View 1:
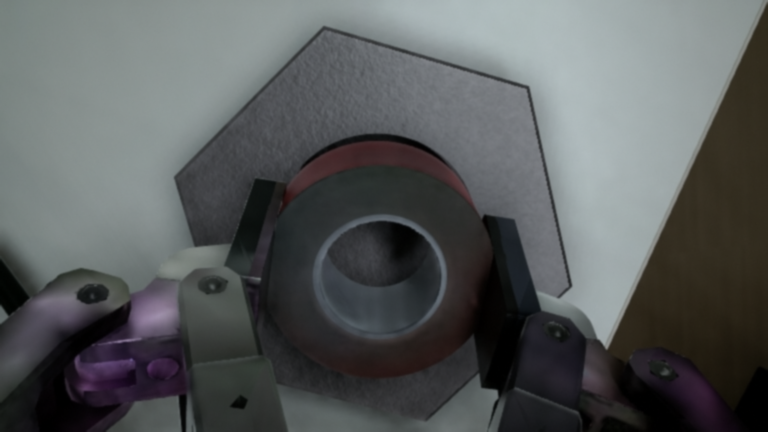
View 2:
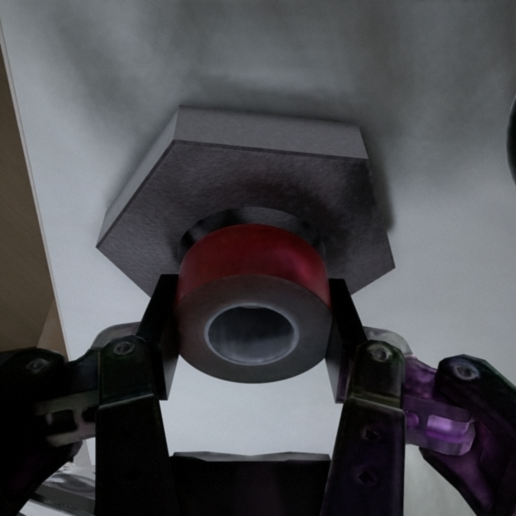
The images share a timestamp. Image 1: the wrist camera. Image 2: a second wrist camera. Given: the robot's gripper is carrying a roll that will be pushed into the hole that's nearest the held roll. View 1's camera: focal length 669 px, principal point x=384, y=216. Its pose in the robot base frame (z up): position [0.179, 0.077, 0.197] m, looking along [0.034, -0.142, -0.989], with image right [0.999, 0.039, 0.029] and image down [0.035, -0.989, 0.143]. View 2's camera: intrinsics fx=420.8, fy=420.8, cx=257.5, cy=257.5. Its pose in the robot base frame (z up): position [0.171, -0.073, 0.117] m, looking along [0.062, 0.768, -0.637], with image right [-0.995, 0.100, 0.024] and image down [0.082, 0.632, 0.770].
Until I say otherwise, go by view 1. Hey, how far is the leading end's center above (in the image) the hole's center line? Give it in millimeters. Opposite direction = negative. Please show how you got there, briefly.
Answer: Leading end at x=376, y=239, hole at x=377, y=233
Gap along the axis ≈ 10.3 mm
Pushed straight in, it lands at x=375, y=232
Its miss has a component of 0.7 px toward the top of the picture
Scale that way ≈ 3.65 px/mm
Offset = 0.7 / 3.65 = 0.2 mm
=> 0.2
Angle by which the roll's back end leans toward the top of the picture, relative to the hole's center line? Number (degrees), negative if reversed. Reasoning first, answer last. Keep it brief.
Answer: Leading end at x=376, y=239
20 mm back along its center line: x=378, y=271
If it were straight, that would be at x=377, y=255
The difference has a component of 16.4 px toward the bottom of the picture
At about 4.34 px/mm, that's 16.4 / 4.34 = 3.8 mm
Its back end leans asin(3.8 / 20) = 11° that way, so its leading end points toward the top of the picture
=> -11
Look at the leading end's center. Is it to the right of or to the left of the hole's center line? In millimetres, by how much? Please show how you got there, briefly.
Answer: Leading end at x=376, y=239, hole at x=377, y=233
Gap along the axis ≈ 10.3 mm
Pushed straight in, it lands at x=375, y=232
Its miss has a component of 1.5 px left
Scale that way ≈ 3.7 px/mm
Offset = 1.5 / 3.7 = 0.4 mm
=> 0.4 mm left
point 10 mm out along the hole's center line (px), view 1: x=377, y=239
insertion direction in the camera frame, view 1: [-0.03, -0.14, 0.99]
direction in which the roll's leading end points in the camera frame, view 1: [-0.04, -0.33, 0.94]
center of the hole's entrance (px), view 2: x=252, y=259
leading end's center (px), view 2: x=253, y=281
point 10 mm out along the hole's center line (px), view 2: x=252, y=280
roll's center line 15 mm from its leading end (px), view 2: x=253, y=312
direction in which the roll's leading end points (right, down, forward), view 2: [0.01, -0.64, 0.77]
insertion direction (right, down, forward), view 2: [-0.02, -0.77, 0.64]
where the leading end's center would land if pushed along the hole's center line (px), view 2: x=253, y=259
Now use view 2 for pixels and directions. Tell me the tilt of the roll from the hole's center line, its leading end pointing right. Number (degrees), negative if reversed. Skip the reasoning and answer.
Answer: 2
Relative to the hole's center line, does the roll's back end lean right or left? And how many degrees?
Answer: 2 deg left
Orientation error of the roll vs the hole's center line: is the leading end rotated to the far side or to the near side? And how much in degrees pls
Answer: 11 deg to the far side
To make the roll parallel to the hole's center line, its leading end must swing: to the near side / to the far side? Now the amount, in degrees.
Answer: 11 deg to the near side
